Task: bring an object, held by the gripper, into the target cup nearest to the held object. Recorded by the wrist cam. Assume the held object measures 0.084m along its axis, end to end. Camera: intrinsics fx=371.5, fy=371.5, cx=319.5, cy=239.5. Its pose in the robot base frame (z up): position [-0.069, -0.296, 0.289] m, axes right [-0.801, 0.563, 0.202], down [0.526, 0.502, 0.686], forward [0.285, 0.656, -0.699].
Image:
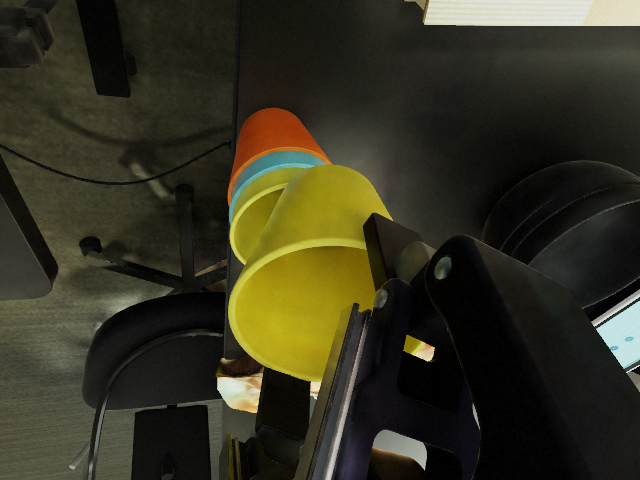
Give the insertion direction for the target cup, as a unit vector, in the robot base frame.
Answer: [0.00, 0.00, -1.00]

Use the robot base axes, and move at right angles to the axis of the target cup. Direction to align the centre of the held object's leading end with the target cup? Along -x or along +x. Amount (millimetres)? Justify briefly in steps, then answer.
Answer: Move right ≈ -23.8 mm, along [-0.91, 0.41, 0.00]
Move to the far side ≈ 21.3 mm, along [0.41, 0.91, 0.00]
x: -23.8 × -0.91 + 21.3 × 0.41 = 30.4 mm
Final answer: +x, 30.4 mm

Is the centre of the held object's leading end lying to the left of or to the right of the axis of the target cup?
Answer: Right

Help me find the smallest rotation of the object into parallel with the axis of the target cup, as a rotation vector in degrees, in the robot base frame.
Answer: [-14, -5, 0]

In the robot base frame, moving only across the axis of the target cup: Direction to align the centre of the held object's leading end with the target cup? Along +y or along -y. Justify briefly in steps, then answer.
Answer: Move right ≈ -23.8 mm, along [-0.91, 0.41, 0.00]
Move to the far side ≈ 21.3 mm, along [0.41, 0.91, 0.00]
y: -23.8 × 0.41 + 21.3 × 0.91 = 9.6 mm
Final answer: +y

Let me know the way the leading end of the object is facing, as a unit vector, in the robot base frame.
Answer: [-0.09, 0.24, -0.97]

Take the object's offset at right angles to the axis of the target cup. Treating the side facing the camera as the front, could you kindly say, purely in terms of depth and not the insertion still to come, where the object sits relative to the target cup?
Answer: In front of it

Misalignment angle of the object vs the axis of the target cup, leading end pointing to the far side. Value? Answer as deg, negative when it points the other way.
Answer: 11

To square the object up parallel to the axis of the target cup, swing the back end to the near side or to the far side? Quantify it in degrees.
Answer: Far side, 11 degrees

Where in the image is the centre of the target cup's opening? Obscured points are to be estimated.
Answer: (294, 235)

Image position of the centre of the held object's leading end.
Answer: (329, 208)

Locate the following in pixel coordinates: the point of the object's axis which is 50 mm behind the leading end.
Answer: (330, 266)

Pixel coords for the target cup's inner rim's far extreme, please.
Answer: (307, 271)

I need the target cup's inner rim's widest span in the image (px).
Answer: 120 px

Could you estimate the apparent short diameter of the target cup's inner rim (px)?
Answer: 86 px

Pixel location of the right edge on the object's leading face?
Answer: (378, 199)

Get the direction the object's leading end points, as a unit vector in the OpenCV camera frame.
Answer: [0.01, -0.59, 0.81]

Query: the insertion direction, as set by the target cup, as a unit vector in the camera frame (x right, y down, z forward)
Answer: [-0.20, -0.69, 0.70]

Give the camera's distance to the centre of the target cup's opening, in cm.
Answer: 23.1 cm

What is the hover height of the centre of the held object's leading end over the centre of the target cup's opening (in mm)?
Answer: 9.1 mm

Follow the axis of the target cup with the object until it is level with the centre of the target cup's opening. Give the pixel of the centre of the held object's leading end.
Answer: (325, 199)

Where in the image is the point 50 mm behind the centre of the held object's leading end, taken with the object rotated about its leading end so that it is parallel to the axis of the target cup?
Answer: (352, 275)
